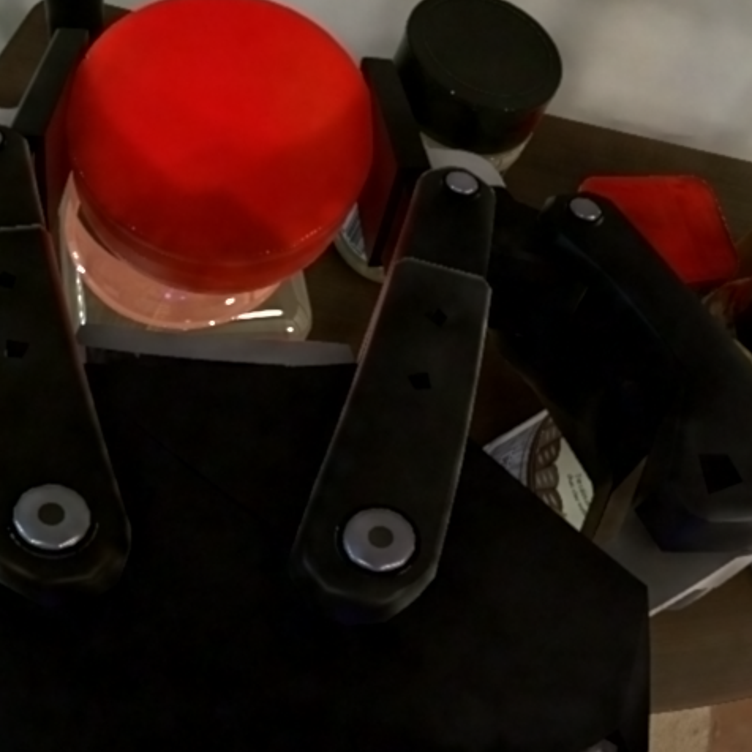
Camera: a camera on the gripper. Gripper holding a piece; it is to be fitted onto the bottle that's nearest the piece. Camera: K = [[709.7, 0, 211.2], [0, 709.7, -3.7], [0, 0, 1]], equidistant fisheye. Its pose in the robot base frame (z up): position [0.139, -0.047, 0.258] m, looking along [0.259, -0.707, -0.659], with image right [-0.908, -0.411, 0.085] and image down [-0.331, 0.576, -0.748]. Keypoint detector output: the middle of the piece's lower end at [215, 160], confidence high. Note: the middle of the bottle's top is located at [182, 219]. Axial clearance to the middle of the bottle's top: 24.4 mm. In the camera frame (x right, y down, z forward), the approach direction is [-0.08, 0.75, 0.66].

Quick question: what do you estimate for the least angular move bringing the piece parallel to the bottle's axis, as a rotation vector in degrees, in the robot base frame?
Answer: [8, 3, 0]
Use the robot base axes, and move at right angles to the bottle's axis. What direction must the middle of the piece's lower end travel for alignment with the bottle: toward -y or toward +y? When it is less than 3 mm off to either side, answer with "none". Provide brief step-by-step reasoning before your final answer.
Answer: Move to the right ≈ -5.3 mm, along [-0.95, -0.32, 0.00]
Move away from the viewer ≈ 0.1 mm, along [0.32, -0.95, 0.00]
y: -5.3 × -0.32 + 0.1 × -0.95 = 1.6 mm
Answer: none
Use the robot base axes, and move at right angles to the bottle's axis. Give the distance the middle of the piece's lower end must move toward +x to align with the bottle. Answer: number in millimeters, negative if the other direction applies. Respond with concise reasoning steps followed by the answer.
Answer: Move to the right ≈ -5.3 mm, along [-0.95, -0.32, 0.00]
Move away from the viewer ≈ 0.1 mm, along [0.32, -0.95, 0.00]
x: -5.3 × -0.95 + 0.1 × 0.32 = 5.1 mm
Answer: +5.1
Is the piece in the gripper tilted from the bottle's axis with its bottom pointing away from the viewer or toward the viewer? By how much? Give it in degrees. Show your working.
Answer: If it were straight, the piece would be seen about 36° from end-on
It's seen about 27° from end-on
Its tail end leans 36 - 27 = 9° toward the viewer, so its bottom points away from the viewer
Answer: 9 deg away
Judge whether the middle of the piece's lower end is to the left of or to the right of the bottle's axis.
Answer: Right
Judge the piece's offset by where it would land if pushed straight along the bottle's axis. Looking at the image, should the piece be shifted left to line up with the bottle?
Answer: Yes
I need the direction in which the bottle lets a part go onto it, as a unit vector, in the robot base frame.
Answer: [0.00, 0.00, -1.00]
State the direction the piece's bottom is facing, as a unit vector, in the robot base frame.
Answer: [0.05, -0.14, -0.99]
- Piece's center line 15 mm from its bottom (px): [221, 122]
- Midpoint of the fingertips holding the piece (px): [222, 78]
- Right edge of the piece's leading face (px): [353, 175]
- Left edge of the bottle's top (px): [66, 201]
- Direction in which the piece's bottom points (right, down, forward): [-0.07, 0.64, 0.76]
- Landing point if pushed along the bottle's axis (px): [205, 222]
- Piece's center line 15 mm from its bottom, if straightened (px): [222, 111]
